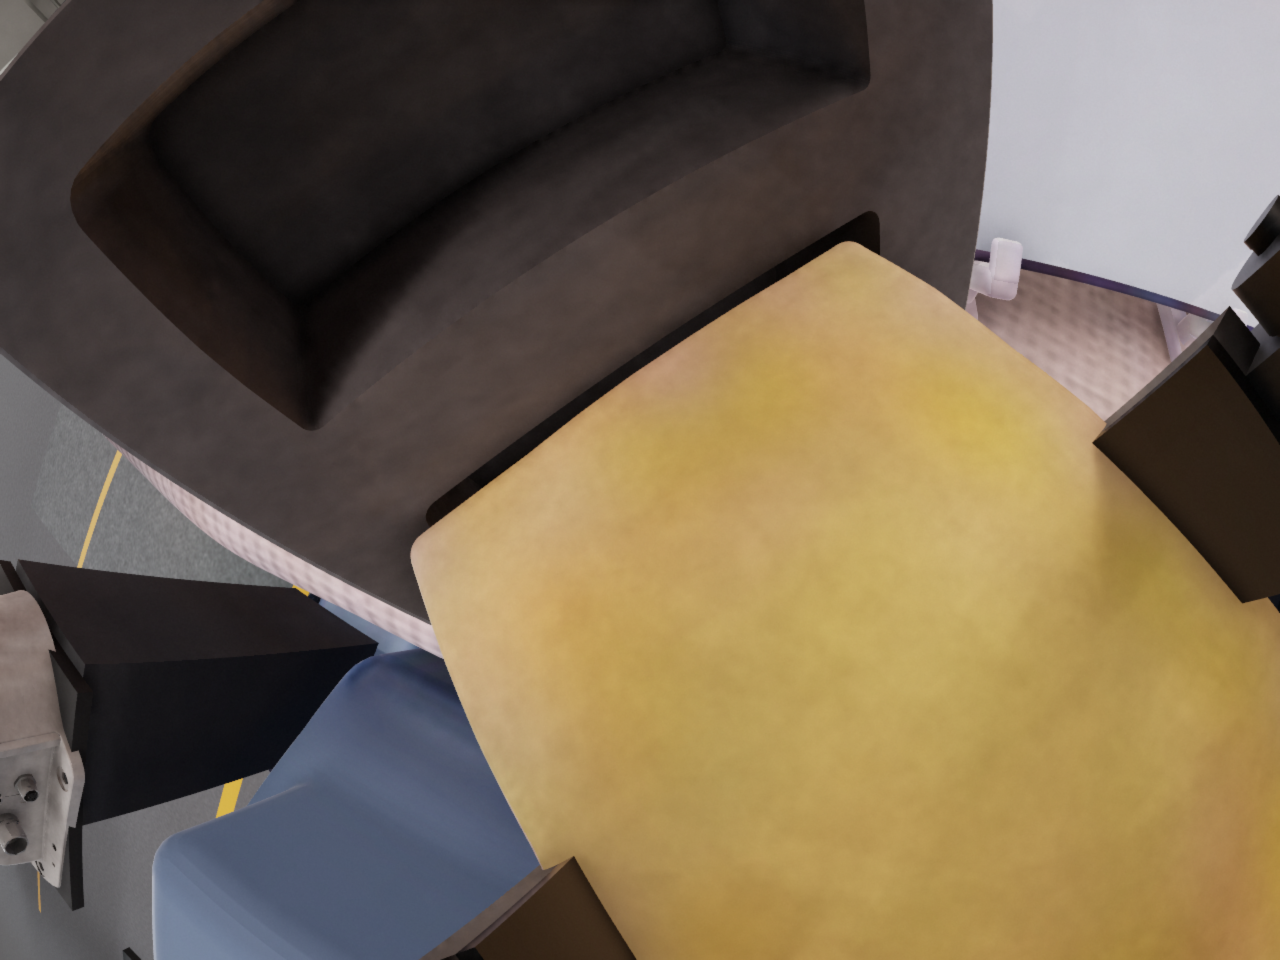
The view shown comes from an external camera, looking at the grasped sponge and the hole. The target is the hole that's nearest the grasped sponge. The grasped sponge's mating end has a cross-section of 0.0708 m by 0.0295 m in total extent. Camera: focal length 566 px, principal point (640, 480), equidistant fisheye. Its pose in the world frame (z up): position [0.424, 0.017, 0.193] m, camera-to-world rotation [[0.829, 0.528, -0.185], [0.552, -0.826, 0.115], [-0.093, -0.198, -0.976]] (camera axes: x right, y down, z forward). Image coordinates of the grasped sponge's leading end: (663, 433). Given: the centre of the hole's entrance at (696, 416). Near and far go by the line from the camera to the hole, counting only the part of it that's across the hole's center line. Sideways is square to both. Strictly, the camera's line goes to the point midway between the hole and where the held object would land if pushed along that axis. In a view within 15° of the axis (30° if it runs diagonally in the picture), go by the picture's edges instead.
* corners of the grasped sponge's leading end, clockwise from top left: (395, 538), (845, 225), (852, 363), (512, 609)
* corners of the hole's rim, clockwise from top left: (412, 517), (879, 202), (877, 355), (536, 602)
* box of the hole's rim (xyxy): [412, 202, 879, 602]
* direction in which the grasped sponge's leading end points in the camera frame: [-0.49, -0.66, 0.57]
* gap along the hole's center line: 1.6 mm
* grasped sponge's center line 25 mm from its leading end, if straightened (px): (777, 569)
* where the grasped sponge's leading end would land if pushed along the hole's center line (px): (657, 426)

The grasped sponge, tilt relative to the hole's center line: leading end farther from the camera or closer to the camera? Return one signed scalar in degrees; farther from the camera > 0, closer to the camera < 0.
0.8

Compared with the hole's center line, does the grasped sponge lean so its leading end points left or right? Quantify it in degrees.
0.2° right

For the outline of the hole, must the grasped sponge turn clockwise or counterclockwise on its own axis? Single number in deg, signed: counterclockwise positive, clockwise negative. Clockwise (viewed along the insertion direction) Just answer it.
-0.8

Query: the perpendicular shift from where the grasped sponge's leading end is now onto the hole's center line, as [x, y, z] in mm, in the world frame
[3.2, 5.0, -3.1]

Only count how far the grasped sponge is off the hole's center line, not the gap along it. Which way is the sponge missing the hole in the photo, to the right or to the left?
It's missing it to the left.

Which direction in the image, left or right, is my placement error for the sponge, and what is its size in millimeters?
Left, 5.0 mm

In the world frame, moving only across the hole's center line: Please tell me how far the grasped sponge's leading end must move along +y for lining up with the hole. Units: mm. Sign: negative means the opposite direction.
5.0

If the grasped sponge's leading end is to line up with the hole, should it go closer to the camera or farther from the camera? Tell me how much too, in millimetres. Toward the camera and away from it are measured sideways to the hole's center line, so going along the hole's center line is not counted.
4.4 mm farther

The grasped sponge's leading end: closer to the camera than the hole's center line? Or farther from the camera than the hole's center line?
closer

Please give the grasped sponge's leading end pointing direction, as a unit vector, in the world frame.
[-0.86, 0.34, -0.38]

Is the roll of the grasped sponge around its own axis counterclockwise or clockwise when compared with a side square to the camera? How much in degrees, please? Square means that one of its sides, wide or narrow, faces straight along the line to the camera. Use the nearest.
7.8° clockwise
